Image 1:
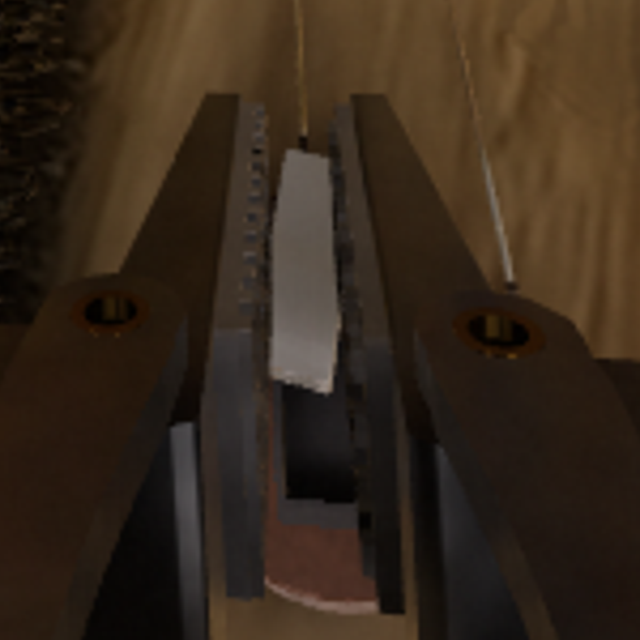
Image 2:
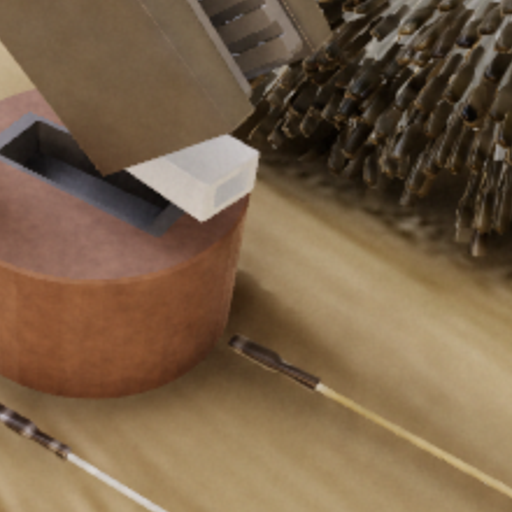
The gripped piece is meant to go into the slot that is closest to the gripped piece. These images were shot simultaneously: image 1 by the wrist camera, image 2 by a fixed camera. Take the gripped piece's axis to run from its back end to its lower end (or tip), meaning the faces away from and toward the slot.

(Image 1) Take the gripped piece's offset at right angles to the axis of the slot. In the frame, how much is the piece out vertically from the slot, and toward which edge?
11 mm, toward the top edge

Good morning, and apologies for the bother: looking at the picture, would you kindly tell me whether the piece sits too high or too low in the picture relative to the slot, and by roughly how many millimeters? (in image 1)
Too high, by 11 mm

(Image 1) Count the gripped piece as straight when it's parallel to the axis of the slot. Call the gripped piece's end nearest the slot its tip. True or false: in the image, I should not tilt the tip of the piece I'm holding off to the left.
True

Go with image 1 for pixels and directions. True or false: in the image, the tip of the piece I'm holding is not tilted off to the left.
False

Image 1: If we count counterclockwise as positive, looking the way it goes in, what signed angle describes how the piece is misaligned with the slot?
-12°
